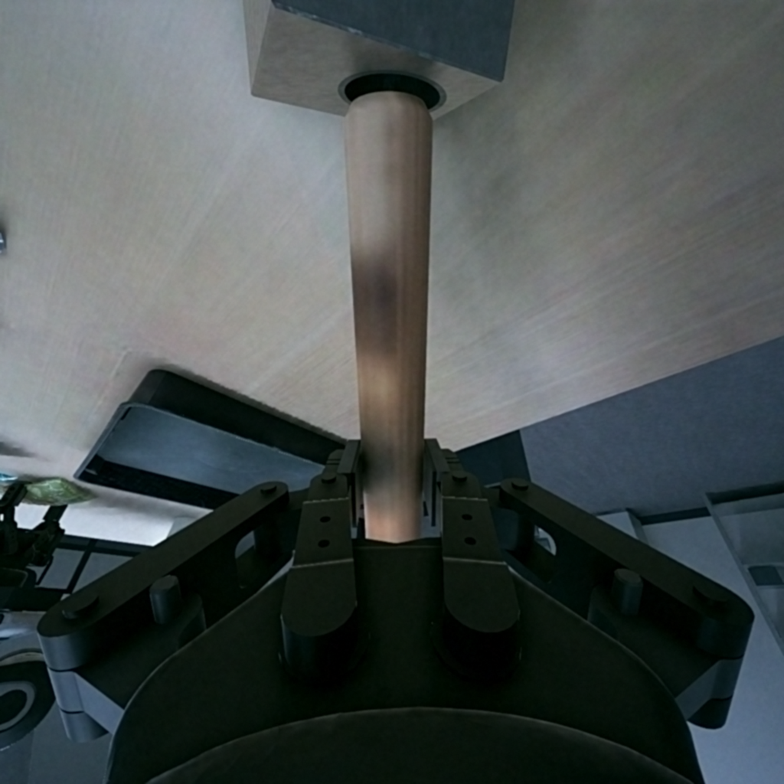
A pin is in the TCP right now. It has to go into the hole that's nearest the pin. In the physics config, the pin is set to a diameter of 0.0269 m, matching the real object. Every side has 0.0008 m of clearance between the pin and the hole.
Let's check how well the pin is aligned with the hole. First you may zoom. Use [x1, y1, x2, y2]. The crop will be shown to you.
[190, 10, 590, 410]
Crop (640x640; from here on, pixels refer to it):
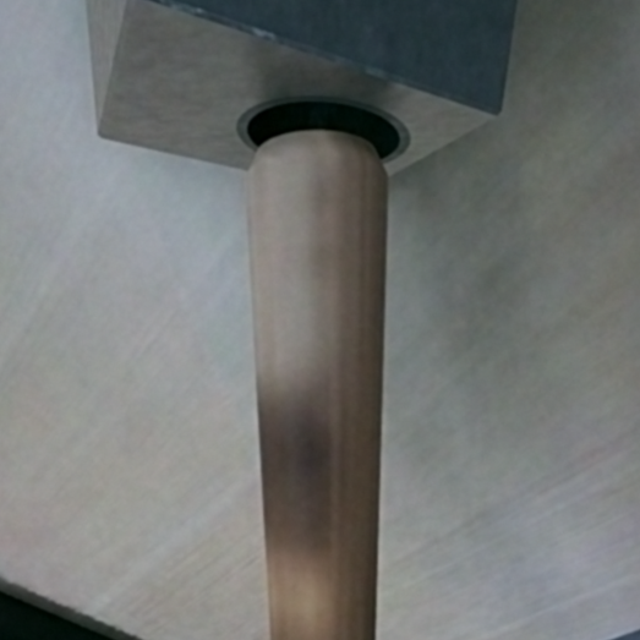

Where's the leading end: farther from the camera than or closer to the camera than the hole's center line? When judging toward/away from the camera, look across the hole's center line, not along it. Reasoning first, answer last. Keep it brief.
Leading end at (316, 156), hole at (323, 138)
Gap along the axis ≈ 3.6 mm
Pushed straight in, it lands at (317, 131)
Its miss has a component of 6.5 px closer to the camera
Scale that way ≈ 2.29 px/mm
Offset = 6.5 / 2.29 = 2.8 mm
Final answer: Closer

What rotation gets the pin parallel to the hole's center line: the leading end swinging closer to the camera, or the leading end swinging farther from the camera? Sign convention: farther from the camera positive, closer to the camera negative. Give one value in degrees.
0

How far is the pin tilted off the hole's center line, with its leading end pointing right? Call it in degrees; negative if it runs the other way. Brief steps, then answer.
Leading end at (316, 156)
50 mm back along its center line: (320, 438)
If it were straight, that would be at (305, 438)
The difference has a component of 14.7 px right
At about 4.52 px/mm, that's 14.7 / 4.52 = 3.3 mm
Its back end leans asin(3.3 / 50) = 4° that way, so its leading end points left
Final answer: -4

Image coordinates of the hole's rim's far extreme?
(322, 166)

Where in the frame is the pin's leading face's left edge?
(251, 156)

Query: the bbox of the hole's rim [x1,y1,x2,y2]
[246, 101, 400, 167]

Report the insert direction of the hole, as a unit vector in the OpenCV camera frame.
[0.05, -0.92, -0.39]
